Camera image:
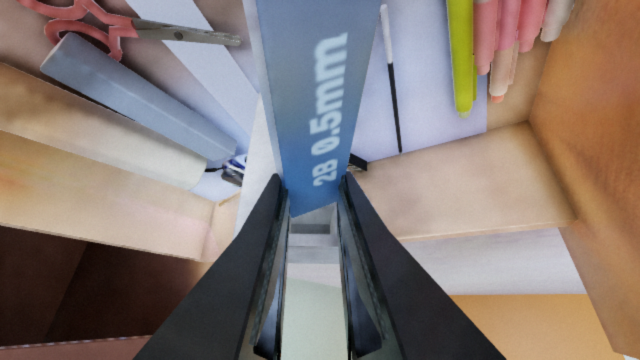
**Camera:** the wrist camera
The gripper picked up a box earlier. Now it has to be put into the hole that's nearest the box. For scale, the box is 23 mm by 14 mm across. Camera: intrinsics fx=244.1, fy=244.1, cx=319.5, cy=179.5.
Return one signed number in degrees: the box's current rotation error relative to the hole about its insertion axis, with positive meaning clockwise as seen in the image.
-24
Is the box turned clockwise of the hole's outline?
No.
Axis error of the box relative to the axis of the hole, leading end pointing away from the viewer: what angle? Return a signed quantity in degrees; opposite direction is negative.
-6
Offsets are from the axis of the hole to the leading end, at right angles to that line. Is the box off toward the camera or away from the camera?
away from the camera
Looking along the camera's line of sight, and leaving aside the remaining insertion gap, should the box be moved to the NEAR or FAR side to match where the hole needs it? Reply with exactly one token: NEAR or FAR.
NEAR
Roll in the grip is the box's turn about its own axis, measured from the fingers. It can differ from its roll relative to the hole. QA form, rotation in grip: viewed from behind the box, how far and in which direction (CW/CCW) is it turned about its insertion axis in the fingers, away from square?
22° CCW
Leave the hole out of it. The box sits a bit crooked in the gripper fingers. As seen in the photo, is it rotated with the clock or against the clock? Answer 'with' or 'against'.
against
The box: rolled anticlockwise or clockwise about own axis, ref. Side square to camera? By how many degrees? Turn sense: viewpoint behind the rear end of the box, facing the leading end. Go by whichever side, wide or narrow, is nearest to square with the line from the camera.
anticlockwise, 22 degrees
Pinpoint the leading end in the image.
[310, 196]
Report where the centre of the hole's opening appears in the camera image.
[310, 219]
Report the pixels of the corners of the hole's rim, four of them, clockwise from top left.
[286, 204], [334, 205], [334, 234], [284, 233]
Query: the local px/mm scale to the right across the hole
2.1
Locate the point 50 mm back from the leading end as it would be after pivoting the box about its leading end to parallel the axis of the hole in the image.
[309, 118]
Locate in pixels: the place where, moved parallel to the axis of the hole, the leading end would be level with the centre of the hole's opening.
[310, 208]
